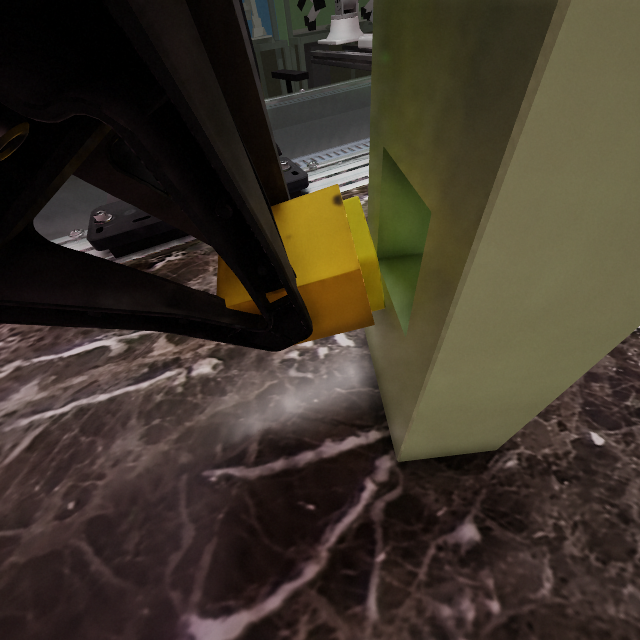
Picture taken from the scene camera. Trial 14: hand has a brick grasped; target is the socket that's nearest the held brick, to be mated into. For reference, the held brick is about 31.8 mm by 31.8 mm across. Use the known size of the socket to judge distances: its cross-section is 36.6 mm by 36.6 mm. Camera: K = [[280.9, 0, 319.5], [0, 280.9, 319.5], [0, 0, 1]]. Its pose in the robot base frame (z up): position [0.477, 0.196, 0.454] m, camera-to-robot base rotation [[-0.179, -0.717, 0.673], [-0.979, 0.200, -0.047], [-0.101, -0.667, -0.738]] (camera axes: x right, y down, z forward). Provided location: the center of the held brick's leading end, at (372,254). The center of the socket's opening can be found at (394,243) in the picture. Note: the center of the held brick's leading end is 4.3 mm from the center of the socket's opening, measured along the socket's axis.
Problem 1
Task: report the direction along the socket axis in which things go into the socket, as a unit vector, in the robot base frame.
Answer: [-0.10, -1.00, 0.00]
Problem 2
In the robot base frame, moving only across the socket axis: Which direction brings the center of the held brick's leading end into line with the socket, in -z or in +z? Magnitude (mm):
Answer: 7.4 mm +z
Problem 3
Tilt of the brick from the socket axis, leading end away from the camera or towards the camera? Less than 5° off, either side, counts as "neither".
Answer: Towards
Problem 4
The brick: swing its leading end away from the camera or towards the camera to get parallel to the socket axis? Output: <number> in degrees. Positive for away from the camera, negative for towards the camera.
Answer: 8
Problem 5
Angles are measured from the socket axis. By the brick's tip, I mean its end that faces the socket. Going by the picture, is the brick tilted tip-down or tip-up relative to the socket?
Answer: tip-up
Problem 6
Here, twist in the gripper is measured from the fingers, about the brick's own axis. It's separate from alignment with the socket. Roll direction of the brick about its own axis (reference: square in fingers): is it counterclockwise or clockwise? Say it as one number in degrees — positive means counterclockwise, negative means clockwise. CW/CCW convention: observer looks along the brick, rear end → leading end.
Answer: -13
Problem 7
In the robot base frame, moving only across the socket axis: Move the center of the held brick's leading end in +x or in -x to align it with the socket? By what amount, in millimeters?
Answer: 6.6 mm -x
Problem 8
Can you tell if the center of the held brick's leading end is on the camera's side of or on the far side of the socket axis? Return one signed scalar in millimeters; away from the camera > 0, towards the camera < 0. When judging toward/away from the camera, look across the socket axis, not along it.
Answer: 9.7
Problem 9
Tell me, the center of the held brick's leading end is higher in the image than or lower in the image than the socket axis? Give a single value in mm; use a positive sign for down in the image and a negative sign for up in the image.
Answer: 2.2
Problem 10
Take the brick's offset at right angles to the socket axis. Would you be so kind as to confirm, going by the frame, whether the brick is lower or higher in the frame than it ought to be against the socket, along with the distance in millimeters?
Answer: Lower, 2.2 mm
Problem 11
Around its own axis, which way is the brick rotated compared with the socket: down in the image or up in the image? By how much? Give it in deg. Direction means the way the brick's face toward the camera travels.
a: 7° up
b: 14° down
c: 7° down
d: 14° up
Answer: b
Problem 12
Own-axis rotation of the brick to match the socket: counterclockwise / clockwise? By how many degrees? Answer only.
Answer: 14° counterclockwise
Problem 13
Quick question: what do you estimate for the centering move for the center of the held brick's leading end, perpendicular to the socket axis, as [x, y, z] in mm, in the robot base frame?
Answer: [-6.6, 0.6, 7.4]
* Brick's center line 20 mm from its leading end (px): (310,272)
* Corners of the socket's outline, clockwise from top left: (383,145), (431,212), (405,338), (376,259)
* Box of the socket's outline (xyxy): [376, 145, 431, 338]
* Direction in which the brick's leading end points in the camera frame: [0.95, -0.25, -0.18]
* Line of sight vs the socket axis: 75°
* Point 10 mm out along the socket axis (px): (357,248)
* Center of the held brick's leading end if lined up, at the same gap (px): (378,245)
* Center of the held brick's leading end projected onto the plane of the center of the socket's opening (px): (386,252)
